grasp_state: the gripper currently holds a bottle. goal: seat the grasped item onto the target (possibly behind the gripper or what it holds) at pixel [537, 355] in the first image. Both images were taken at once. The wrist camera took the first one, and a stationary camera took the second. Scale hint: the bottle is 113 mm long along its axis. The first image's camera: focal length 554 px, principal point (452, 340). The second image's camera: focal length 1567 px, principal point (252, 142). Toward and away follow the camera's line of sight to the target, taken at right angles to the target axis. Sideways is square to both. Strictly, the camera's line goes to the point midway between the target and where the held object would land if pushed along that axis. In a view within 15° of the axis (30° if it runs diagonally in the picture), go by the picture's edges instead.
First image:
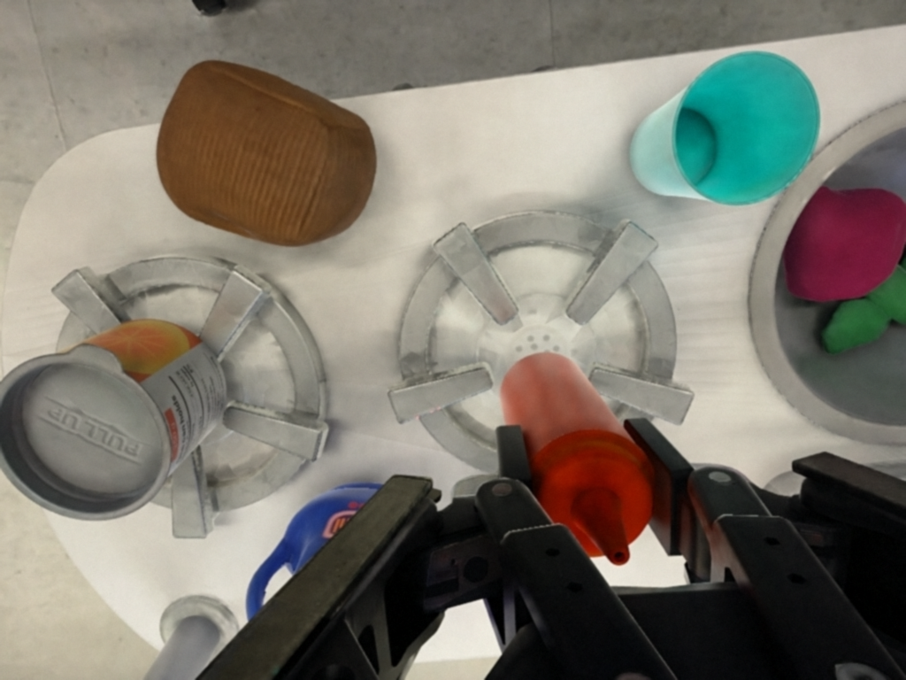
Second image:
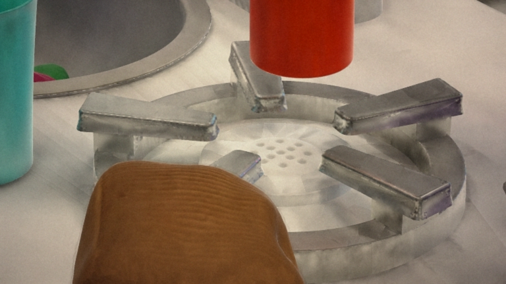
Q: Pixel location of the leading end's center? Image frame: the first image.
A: (543, 393)
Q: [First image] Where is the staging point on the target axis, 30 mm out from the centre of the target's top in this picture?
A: (546, 374)
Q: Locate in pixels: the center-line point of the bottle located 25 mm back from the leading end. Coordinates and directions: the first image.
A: (552, 414)
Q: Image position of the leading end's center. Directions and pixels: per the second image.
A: (301, 58)
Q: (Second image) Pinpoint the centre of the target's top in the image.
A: (279, 152)
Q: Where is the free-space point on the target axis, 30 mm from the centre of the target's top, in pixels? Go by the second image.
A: (281, 74)
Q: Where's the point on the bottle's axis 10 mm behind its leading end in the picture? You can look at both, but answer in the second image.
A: (301, 31)
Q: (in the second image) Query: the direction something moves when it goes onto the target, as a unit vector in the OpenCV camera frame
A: [-0.02, 0.89, 0.45]
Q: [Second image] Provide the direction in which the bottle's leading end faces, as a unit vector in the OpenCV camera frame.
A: [0.00, 0.89, 0.46]
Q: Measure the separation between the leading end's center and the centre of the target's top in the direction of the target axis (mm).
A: 35.8
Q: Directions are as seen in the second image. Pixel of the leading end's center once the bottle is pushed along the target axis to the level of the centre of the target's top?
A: (298, 150)
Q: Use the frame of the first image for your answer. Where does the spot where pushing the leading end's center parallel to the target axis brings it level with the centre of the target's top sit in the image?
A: (533, 369)
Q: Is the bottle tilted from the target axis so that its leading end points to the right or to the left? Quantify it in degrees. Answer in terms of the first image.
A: 0°
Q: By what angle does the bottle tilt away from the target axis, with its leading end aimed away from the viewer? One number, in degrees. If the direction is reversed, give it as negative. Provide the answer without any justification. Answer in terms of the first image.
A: 1
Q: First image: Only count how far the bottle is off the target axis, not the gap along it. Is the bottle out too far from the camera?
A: Yes
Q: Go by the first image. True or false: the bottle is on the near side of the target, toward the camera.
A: False
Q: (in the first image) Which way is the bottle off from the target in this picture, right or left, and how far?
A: Left, 4.5 mm
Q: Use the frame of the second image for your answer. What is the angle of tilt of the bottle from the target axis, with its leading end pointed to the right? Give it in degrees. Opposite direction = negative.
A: 1
